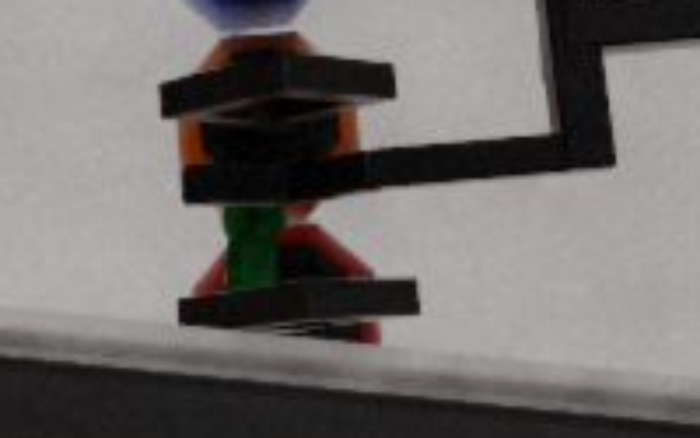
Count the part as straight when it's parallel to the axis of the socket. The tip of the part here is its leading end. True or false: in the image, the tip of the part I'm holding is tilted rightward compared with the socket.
True
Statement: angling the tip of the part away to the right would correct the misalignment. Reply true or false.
false
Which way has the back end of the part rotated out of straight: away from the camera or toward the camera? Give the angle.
Away from the camera, 9.6°
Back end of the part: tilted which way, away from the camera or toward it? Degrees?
Away from the camera, 9.6°
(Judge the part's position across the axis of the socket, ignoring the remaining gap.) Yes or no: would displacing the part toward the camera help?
Yes
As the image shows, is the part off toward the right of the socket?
No
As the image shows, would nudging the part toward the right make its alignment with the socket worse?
No
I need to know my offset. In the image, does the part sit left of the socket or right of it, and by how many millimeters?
Left of it, 2.4 mm
